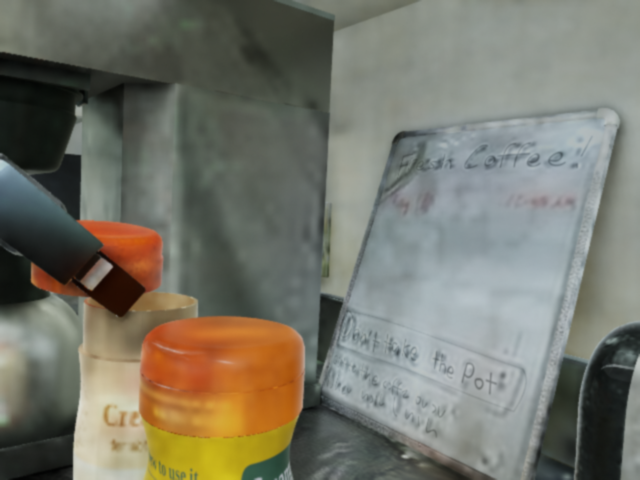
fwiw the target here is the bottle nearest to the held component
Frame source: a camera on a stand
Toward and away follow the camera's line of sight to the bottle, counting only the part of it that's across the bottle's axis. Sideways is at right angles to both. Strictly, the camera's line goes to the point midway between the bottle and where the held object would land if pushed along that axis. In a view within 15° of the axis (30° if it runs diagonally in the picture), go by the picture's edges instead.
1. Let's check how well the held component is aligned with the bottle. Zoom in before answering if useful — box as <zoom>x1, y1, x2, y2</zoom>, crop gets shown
<zoom>0, 110, 340, 450</zoom>
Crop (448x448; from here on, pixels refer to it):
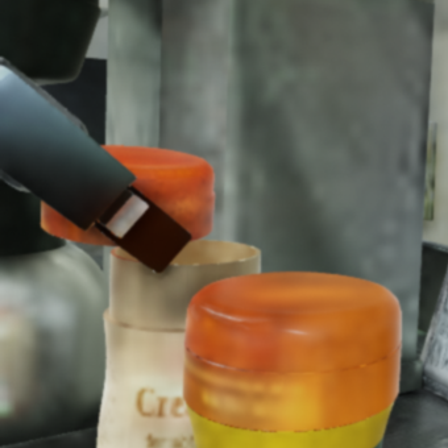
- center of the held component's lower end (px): (130,224)
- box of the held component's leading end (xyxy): [41, 206, 212, 247]
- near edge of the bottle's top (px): (190,265)
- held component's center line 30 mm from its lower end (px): (134,162)
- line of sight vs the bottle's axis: 80 deg
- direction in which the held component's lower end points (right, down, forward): [-0.12, 0.98, 0.15]
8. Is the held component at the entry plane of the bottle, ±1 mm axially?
no
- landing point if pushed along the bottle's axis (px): (129,250)
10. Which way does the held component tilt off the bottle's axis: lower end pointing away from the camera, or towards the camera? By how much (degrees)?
away, 6 deg
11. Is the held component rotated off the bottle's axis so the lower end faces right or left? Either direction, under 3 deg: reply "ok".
ok
